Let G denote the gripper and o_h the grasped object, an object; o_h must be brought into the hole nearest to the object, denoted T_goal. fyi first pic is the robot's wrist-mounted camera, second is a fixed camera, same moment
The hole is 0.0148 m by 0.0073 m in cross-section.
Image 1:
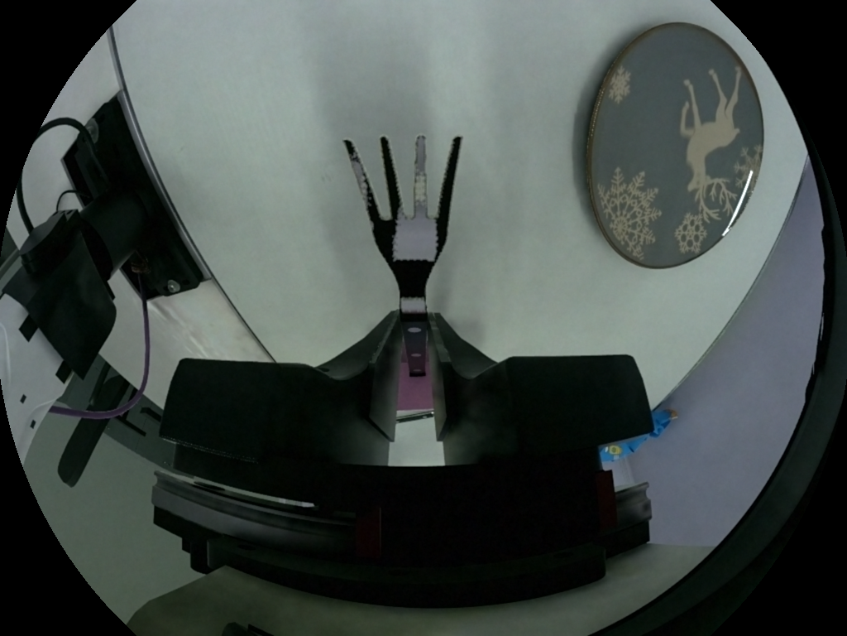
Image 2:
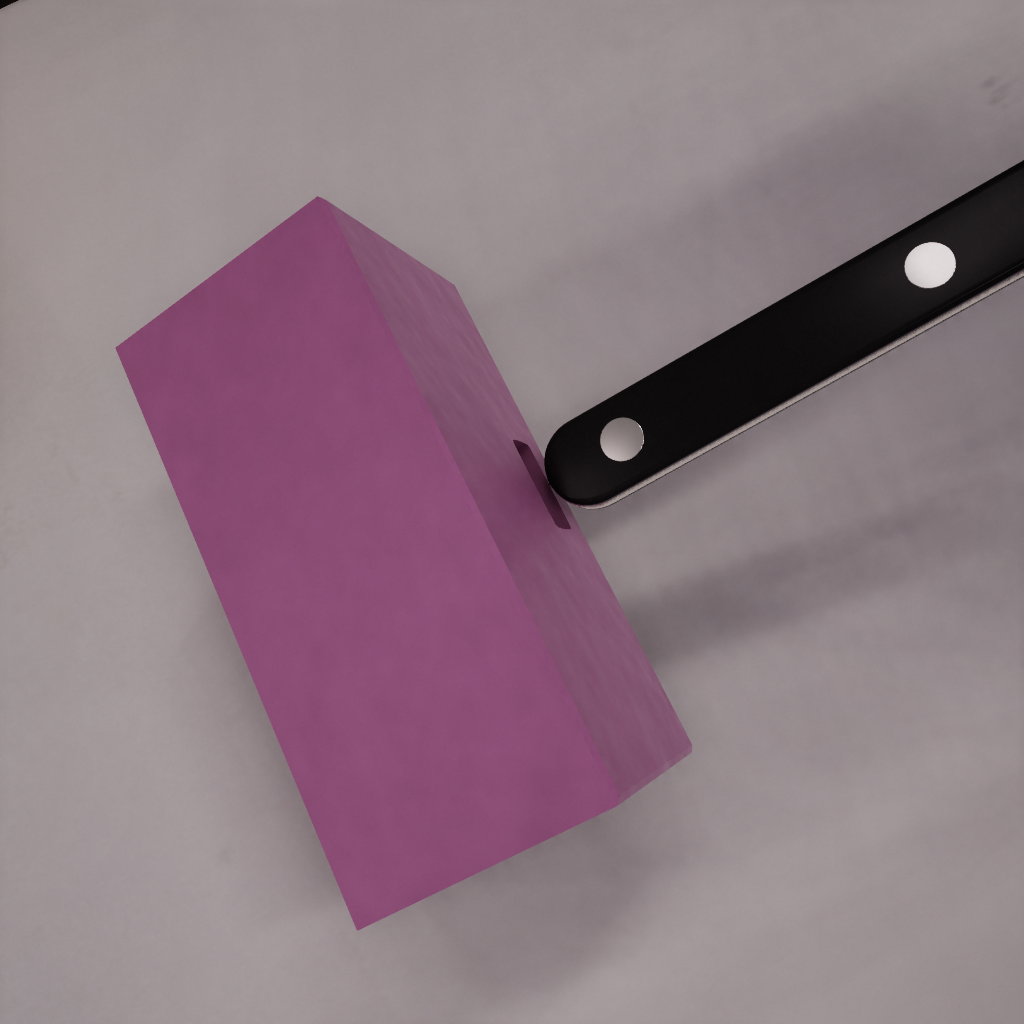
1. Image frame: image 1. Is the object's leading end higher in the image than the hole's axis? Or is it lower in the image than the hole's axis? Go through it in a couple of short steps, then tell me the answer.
Leading end at [417, 370], hole at [417, 372]
Gap along the axis ≈ 0.8 mm
Pushed straight in, it lands at [417, 370]
Its miss has a component of 2.1 px up in the image
Scale that way ≈ 1.18 px/mm
Offset = 2.1 / 1.18 = 1.8 mm
Answer: higher
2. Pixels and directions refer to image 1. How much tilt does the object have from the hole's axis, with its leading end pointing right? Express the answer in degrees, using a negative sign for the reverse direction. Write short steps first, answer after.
Leading end at [417, 370]
50 mm back along its center line: [416, 354]
If it were straight, that would be at [415, 359]
The difference has a component of 0.6 px right
At about 1.5 px/mm, that's 0.6 / 1.5 = 0.4 mm
Its rear end leans asin(0.4 / 50) = 0° that way
Answer: 0
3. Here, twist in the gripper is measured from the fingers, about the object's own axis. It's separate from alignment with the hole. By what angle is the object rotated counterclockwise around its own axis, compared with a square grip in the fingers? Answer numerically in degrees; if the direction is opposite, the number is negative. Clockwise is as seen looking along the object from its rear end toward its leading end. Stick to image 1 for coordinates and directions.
0
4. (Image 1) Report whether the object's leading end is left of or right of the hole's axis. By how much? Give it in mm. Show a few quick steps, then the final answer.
Leading end at [417, 370], hole at [417, 372]
Gap along the axis ≈ 0.8 mm
Pushed straight in, it lands at [417, 370]
Its miss has a component of 0.3 px right
Scale that way ≈ 1.2 px/mm
Offset = 0.3 / 1.2 = 0.2 mm
Answer: right, 0.2 mm
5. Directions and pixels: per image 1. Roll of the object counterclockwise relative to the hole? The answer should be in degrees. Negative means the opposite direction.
-2
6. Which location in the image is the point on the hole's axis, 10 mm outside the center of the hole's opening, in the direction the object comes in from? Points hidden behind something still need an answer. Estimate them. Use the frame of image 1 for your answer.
[416, 370]
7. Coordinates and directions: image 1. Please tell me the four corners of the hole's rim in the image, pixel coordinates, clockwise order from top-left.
[408, 368], [425, 367], [426, 376], [408, 377]
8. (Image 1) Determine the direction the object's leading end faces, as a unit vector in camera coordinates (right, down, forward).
[-0.01, 0.38, 0.92]
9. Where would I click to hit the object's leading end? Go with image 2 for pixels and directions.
[552, 484]
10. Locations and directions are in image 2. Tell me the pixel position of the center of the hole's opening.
[542, 484]
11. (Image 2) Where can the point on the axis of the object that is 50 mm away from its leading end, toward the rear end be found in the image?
[868, 307]
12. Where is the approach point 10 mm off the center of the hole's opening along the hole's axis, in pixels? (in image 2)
[600, 449]
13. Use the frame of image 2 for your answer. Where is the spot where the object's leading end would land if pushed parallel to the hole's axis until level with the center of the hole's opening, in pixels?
[547, 487]
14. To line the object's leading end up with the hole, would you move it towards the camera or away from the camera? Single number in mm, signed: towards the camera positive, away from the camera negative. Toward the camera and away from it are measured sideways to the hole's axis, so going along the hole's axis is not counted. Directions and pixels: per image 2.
1.6
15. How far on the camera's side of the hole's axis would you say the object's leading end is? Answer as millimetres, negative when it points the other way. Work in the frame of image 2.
-1.6
